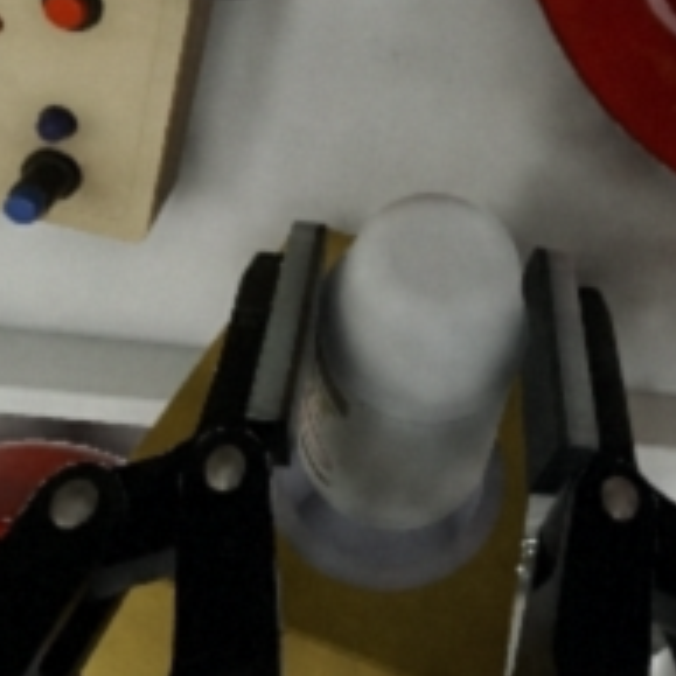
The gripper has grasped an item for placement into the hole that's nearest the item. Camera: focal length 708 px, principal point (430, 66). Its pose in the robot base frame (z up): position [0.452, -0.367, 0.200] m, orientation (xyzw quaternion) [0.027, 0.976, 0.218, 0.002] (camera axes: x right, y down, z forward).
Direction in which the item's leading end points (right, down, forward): [-0.14, 0.74, 0.66]
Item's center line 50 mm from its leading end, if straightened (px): (426, 248)
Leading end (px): (395, 418)
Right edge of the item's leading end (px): (491, 438)
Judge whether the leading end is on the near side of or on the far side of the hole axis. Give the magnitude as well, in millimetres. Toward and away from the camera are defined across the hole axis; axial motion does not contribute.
Far side, 3.6 mm
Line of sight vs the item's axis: 22°
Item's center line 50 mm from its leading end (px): (425, 309)
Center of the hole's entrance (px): (385, 458)
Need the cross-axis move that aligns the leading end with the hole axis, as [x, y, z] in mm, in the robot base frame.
[1.2, -0.2, 3.5]
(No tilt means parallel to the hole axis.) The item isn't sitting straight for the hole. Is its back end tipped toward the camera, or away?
Toward
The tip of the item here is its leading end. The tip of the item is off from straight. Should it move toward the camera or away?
toward
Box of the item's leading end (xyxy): [296, 326, 491, 530]
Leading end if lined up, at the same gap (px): (390, 431)
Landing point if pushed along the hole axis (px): (391, 444)
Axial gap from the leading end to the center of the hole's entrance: 9.1 mm
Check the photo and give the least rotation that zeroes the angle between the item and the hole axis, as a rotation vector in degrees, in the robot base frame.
[16, -3, 0]
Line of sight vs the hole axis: 36°
